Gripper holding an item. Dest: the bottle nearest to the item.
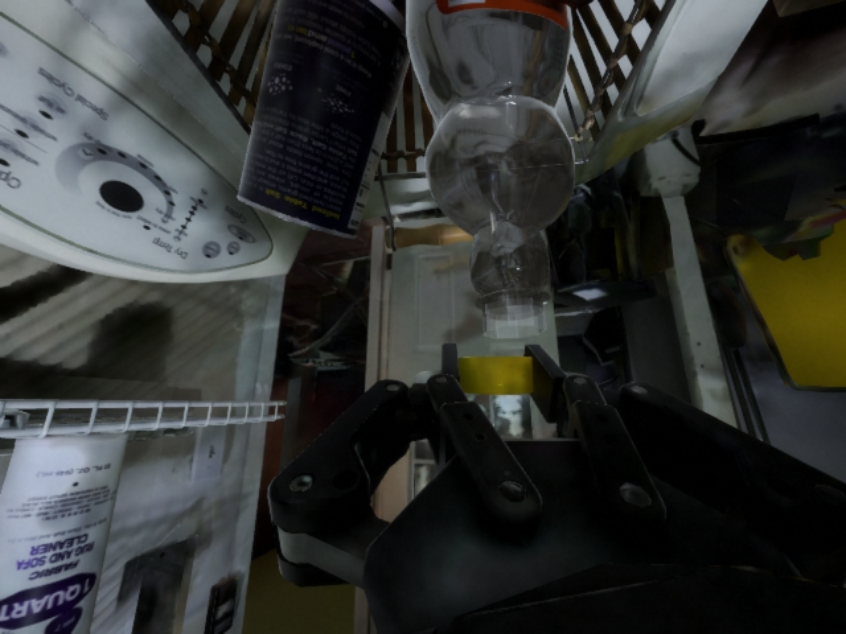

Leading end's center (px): (494, 357)
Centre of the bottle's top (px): (514, 332)
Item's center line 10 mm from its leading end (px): (494, 379)
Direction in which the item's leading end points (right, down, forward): [0.00, -0.99, 0.16]
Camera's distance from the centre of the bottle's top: 15.8 cm
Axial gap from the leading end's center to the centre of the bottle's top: 11 mm
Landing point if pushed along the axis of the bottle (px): (492, 335)
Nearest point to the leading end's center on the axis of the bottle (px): (515, 355)
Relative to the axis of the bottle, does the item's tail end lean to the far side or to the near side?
Far side
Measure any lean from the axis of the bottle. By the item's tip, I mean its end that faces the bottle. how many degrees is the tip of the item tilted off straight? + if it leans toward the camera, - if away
+6°
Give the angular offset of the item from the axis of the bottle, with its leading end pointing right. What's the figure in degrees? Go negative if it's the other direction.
1
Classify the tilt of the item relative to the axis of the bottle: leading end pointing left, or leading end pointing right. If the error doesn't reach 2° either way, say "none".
none
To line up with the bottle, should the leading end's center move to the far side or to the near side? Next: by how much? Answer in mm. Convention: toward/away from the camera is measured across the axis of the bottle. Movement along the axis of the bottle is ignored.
Hard to tell from this view: probably between 15 mm to the near side and 3 mm to the near side. I'd look again from closer, or from another side.
